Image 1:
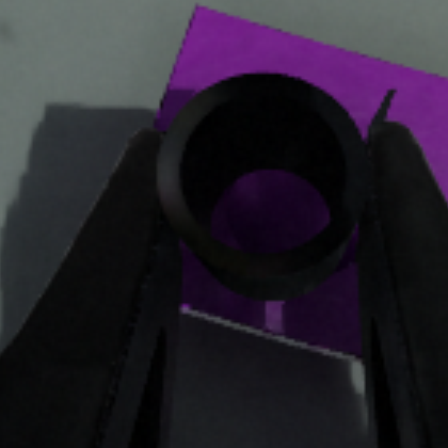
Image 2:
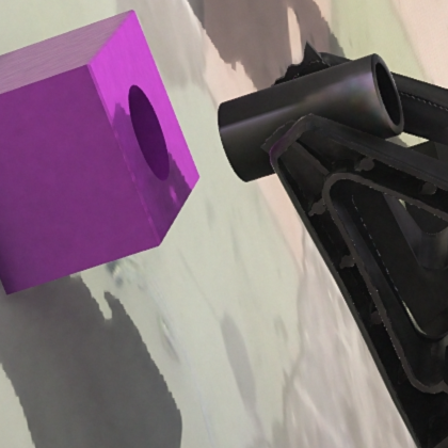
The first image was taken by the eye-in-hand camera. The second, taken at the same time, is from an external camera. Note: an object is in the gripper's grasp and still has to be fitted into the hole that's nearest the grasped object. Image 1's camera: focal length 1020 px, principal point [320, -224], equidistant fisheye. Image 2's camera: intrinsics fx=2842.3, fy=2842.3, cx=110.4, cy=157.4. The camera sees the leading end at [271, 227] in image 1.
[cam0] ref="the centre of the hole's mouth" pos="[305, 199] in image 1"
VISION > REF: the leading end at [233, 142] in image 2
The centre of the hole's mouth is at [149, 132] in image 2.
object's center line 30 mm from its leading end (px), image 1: [264, 183]
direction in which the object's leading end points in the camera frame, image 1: [-0.03, 0.54, 0.84]
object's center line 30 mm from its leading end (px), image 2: [363, 101]
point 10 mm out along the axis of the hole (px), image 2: [191, 118]
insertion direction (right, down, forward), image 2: [-0.91, 0.30, 0.28]
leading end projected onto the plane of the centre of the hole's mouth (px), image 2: [158, 167]
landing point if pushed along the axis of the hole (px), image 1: [266, 242]
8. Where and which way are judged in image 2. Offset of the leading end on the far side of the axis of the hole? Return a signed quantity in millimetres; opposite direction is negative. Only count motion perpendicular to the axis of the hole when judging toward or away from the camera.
-1.7
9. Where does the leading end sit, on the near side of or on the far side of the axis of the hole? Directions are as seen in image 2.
near side
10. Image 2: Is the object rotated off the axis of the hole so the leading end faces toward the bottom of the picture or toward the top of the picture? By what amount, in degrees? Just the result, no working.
up, 1 deg
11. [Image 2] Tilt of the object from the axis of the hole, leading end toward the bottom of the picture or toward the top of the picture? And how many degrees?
up, 1 deg
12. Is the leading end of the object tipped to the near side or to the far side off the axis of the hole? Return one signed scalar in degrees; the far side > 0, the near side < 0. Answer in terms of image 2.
3
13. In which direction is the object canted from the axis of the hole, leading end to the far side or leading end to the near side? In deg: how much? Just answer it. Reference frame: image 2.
far side, 3 deg
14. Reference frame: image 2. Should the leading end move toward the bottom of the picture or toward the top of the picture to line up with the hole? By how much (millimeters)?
up, 7.8 mm
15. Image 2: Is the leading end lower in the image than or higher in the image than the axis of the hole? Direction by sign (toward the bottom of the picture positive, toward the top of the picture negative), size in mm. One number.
7.8
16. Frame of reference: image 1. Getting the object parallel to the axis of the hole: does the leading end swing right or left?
left
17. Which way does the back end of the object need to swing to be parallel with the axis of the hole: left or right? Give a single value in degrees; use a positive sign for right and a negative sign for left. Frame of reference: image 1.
3
